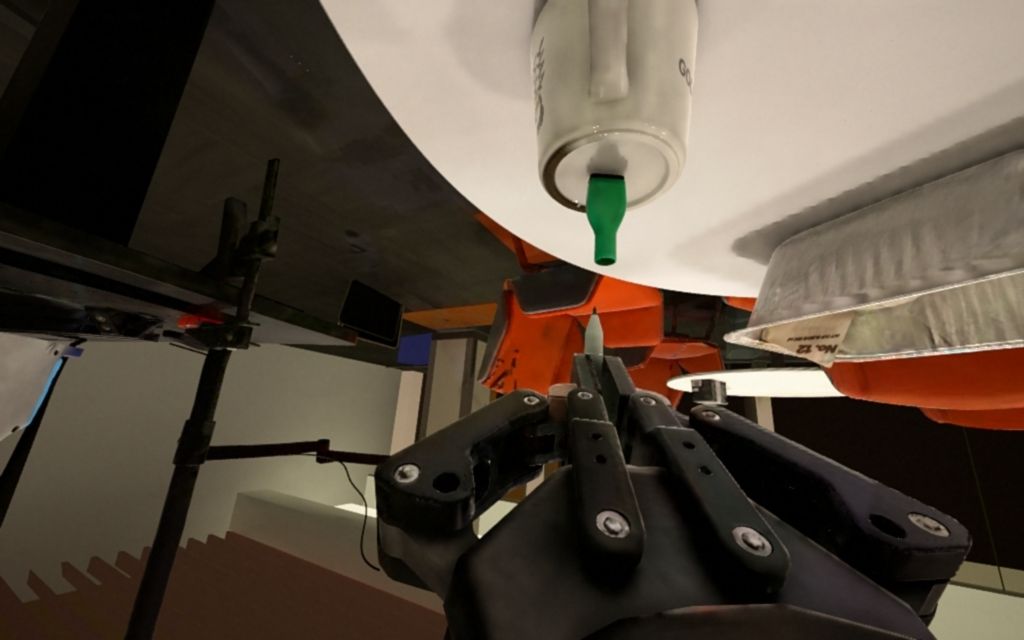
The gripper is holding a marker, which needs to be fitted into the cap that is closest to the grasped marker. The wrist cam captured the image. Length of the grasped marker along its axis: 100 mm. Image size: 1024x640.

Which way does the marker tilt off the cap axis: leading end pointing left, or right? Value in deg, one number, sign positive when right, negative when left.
1
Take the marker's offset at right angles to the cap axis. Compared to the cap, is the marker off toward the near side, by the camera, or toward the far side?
Toward the far side, 2.4 mm.
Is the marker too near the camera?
No
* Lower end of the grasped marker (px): [594, 305]
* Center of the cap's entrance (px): [605, 261]
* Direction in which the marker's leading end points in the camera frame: [0.09, -0.96, 0.26]
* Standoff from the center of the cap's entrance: 22.0 mm
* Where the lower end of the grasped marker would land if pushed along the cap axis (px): [595, 264]
